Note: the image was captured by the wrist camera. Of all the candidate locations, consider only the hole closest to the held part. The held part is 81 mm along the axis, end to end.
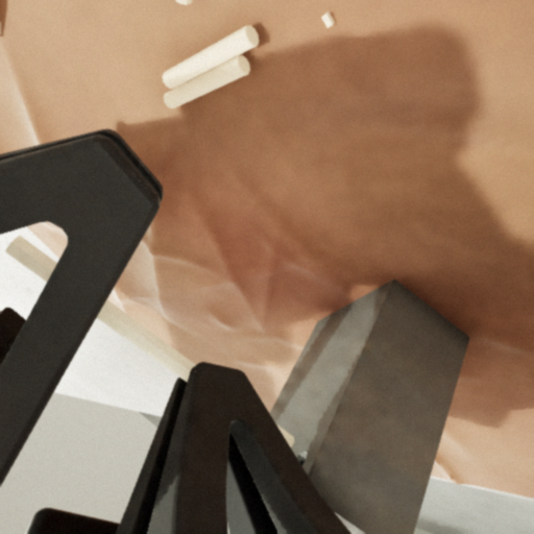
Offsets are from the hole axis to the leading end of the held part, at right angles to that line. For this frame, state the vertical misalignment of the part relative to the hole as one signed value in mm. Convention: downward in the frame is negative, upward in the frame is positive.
+2 mm

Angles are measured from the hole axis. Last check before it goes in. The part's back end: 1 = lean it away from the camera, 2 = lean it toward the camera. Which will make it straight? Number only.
1

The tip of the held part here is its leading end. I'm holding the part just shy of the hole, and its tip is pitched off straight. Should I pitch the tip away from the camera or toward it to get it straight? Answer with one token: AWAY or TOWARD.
TOWARD
